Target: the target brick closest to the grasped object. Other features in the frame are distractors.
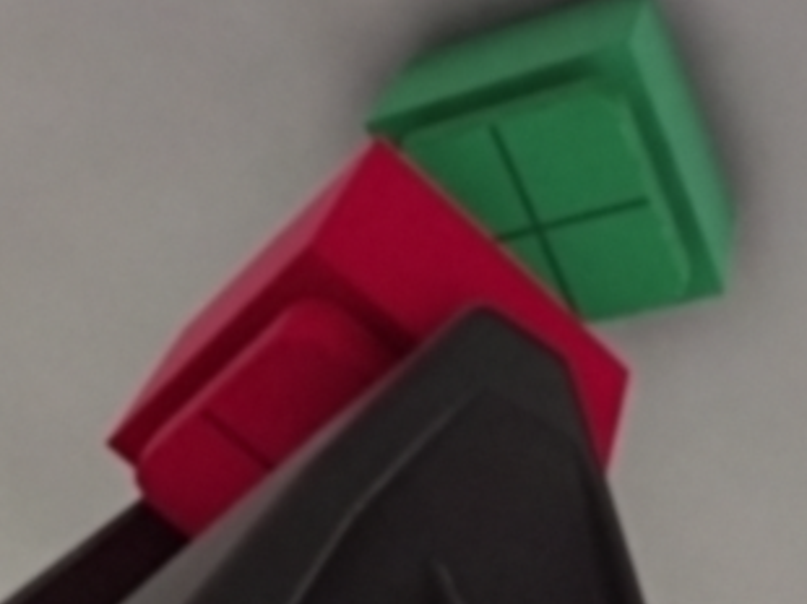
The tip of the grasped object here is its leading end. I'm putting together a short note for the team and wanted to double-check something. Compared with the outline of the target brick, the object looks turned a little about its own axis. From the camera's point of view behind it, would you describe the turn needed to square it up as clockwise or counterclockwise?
Clockwise
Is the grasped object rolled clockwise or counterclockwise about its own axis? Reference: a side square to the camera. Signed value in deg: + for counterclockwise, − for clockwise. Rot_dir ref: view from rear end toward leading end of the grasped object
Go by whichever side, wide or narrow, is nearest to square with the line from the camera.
-20.4
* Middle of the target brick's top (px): (538, 229)
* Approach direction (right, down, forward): [0.30, -0.61, 0.73]
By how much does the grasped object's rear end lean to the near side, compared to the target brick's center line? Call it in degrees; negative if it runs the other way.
0.3
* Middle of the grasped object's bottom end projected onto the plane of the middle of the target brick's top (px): (457, 225)
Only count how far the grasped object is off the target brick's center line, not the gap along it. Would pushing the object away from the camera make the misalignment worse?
Yes
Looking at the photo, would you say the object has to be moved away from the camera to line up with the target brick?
No
